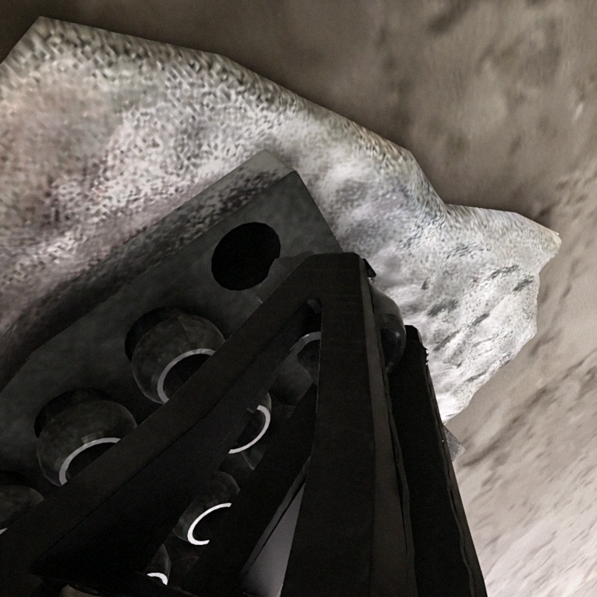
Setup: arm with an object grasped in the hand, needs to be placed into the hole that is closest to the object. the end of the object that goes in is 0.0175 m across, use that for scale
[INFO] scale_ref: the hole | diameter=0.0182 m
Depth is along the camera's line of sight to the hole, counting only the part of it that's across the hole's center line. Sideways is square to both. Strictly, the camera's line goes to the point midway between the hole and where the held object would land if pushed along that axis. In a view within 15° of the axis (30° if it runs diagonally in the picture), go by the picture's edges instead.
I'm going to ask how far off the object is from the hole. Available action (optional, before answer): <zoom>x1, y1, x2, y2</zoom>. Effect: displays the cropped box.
<zoom>190, 180, 390, 380</zoom>
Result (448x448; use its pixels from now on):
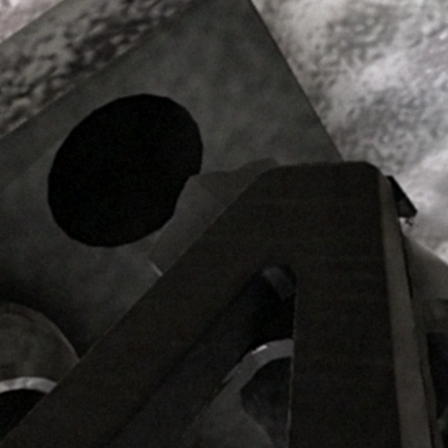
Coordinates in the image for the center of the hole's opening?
(127, 172)
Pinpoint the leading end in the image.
(223, 232)
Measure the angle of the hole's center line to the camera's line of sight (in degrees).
40.9 deg
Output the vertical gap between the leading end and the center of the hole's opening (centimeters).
1.76 cm
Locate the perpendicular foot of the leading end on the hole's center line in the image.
(210, 257)
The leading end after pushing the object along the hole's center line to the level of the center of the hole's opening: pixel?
(138, 149)
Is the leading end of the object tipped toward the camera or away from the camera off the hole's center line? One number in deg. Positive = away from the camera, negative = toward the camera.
0.0
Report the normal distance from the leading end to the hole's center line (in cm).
0.29 cm
